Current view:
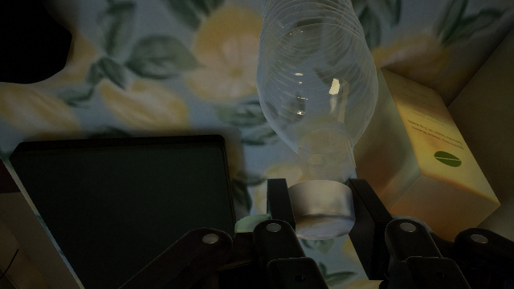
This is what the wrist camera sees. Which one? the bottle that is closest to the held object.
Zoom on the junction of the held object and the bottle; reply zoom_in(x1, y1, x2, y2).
zoom_in(260, 120, 400, 260)
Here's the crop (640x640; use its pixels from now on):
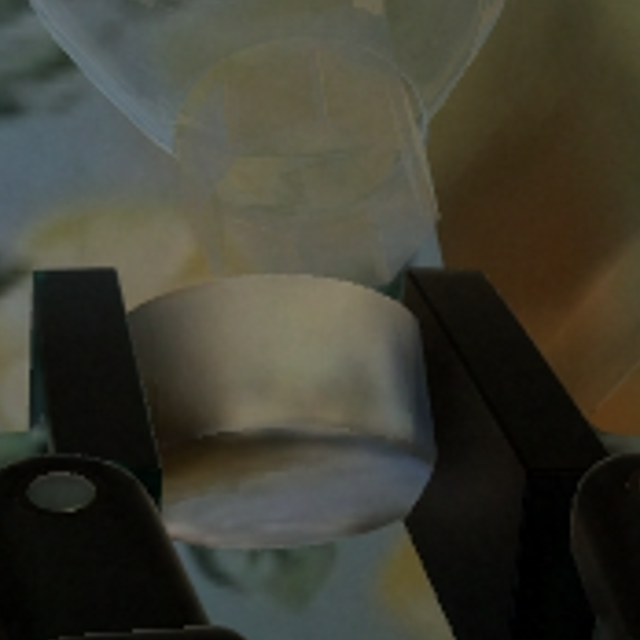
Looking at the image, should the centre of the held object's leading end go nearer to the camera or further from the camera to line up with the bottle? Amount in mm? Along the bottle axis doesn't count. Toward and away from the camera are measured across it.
nearer, 1.5 mm
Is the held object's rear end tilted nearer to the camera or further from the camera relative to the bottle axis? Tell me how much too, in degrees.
further, 19 degrees
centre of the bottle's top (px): (310, 215)
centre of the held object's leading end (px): (257, 342)
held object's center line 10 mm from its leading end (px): (267, 451)
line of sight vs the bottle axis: 43 degrees
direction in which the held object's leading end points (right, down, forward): [-0.01, -0.85, 0.53]
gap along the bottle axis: 13.8 mm
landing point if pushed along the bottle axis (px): (246, 234)
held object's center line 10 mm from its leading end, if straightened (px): (266, 430)
